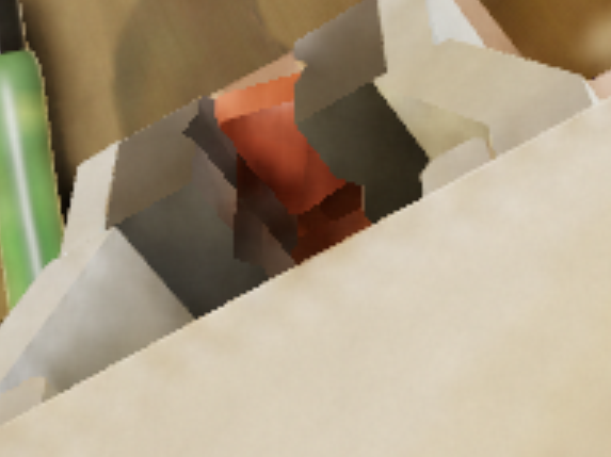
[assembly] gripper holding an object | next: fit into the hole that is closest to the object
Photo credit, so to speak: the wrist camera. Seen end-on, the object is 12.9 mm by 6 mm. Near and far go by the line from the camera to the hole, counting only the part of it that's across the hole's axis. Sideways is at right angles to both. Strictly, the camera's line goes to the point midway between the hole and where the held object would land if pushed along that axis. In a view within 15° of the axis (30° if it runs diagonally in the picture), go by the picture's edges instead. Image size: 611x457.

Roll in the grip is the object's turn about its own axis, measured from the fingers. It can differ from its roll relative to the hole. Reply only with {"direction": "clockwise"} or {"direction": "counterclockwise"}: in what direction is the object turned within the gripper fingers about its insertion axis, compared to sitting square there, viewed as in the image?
{"direction": "counterclockwise"}
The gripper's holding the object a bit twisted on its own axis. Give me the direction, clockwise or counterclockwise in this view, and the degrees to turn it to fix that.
Clockwise, 5°
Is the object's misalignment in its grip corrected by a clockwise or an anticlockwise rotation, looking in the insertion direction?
Clockwise
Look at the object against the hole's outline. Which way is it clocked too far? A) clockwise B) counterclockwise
B
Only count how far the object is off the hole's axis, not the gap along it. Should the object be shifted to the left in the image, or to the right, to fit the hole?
It should be shifted to the left.
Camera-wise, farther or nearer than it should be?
Nearer
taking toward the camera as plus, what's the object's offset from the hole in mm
+3.3 mm
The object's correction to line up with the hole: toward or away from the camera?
Away
